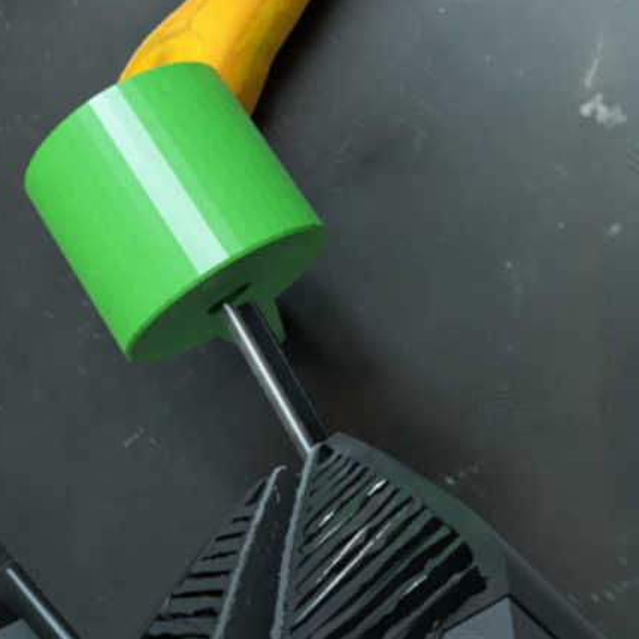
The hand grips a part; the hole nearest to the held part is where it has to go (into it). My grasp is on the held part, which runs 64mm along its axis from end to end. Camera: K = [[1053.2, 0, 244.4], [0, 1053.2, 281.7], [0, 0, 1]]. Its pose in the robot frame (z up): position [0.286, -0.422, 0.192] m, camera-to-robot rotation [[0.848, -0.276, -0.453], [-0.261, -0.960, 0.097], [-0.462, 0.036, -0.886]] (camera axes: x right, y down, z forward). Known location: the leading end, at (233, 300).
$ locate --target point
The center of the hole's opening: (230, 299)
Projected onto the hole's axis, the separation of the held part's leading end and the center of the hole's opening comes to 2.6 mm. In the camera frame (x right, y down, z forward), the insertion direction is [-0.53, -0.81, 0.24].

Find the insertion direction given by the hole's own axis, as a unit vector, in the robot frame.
[-0.34, 0.94, 0.00]
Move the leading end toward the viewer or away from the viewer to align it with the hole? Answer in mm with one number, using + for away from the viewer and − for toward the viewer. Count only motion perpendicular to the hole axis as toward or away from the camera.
9.2
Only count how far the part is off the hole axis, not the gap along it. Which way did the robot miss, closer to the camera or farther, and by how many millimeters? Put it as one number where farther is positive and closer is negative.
-9.2 mm
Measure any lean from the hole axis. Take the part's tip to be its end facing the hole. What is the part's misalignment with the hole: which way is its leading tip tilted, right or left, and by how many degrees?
Right, 3.2 degrees
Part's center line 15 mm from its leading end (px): (285, 391)
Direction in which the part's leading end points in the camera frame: [-0.48, -0.84, 0.24]
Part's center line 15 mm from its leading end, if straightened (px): (290, 388)
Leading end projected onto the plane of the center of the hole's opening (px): (223, 285)
